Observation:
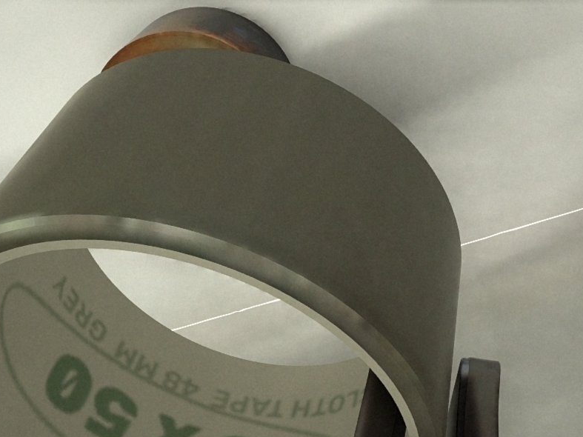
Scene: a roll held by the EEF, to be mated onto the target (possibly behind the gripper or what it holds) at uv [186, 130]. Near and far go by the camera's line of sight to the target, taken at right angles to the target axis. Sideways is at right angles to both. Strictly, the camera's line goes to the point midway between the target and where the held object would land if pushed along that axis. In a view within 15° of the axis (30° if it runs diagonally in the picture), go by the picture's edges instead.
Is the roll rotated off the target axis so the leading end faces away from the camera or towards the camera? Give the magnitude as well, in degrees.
11.2 degrees towards
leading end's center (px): (251, 241)
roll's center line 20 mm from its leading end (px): (225, 309)
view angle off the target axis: 27.1 degrees
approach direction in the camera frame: [0.08, -0.54, 0.84]
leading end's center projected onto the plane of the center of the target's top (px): (280, 168)
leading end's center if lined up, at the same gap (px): (139, 198)
